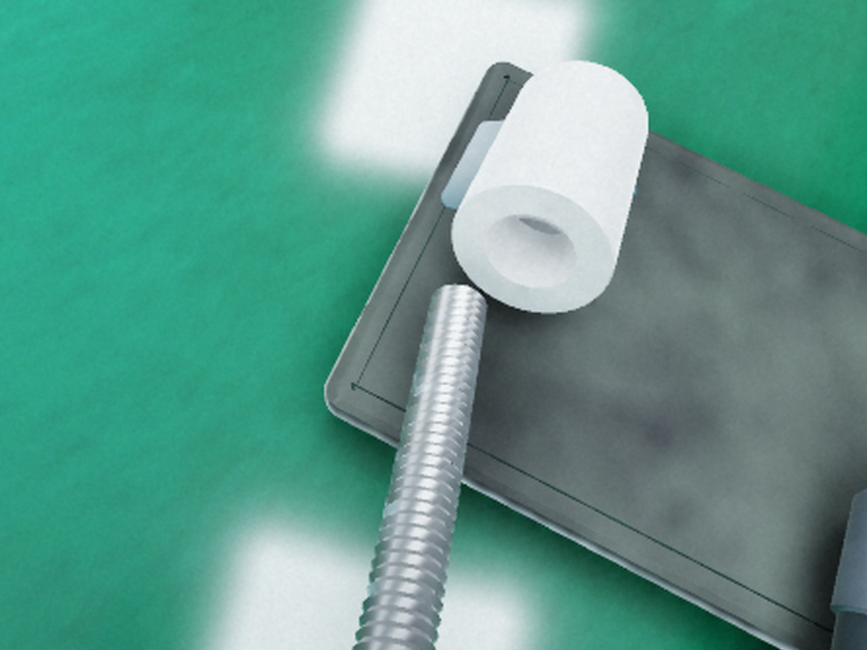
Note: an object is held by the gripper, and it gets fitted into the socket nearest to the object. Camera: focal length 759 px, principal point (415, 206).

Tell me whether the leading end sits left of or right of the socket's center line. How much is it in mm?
Left, 6.3 mm
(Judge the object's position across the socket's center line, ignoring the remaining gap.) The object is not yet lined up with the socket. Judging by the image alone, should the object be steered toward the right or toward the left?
Toward the right
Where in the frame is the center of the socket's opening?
(529, 252)
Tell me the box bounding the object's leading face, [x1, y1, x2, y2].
[430, 284, 486, 324]
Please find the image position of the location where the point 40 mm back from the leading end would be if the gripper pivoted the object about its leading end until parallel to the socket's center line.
(338, 569)
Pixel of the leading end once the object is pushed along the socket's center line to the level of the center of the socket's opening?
(476, 265)
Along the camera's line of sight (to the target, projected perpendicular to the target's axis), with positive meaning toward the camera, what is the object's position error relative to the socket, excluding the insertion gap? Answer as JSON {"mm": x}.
{"mm": -6.6}
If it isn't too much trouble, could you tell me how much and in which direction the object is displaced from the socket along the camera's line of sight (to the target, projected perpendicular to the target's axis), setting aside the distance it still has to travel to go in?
6.6 mm away from the camera
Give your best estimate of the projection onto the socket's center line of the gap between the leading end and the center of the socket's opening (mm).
8.7 mm
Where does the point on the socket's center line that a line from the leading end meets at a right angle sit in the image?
(514, 292)
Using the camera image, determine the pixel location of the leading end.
(458, 304)
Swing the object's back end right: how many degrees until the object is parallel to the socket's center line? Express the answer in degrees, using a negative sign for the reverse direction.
-10
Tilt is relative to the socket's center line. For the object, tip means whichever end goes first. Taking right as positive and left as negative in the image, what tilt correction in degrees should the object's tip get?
10°
